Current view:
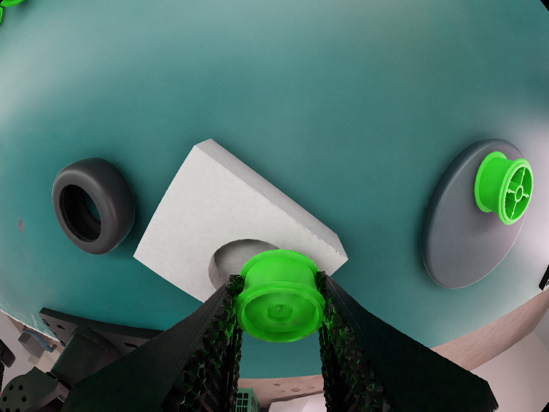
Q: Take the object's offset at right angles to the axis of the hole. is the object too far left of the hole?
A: no
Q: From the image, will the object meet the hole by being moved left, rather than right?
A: Yes
